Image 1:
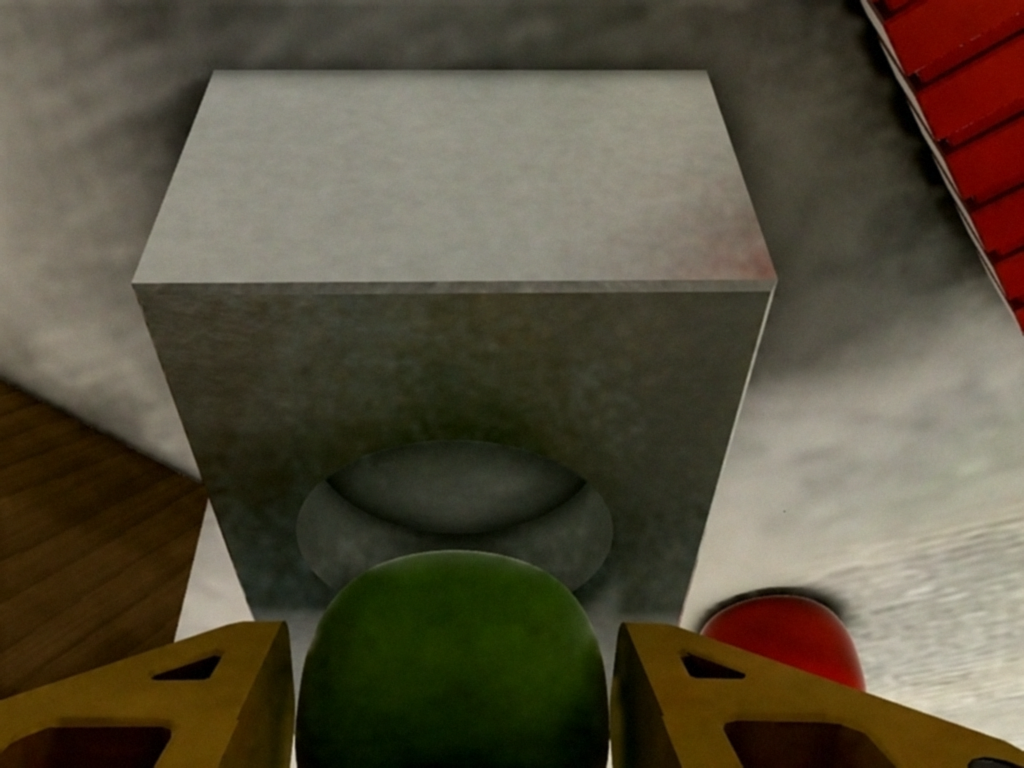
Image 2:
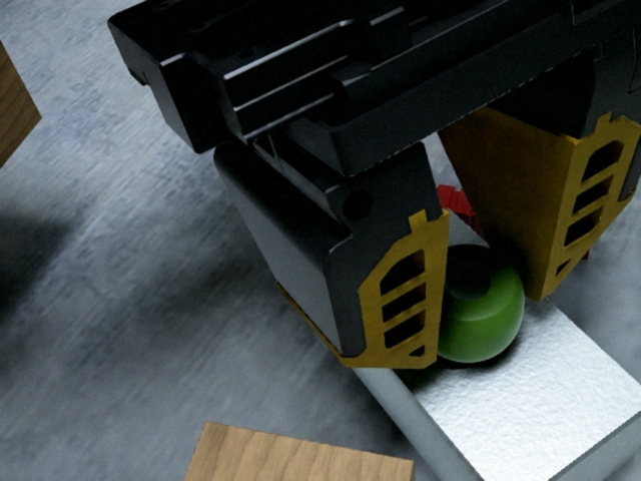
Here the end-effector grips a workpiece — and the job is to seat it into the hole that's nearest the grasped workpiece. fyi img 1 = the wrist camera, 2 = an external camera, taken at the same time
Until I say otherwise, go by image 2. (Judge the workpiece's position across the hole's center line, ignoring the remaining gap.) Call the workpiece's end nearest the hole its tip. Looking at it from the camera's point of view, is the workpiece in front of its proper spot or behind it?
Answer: front
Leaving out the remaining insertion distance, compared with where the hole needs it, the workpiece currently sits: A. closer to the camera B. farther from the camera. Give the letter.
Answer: A
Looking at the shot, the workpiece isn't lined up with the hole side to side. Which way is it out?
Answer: Right
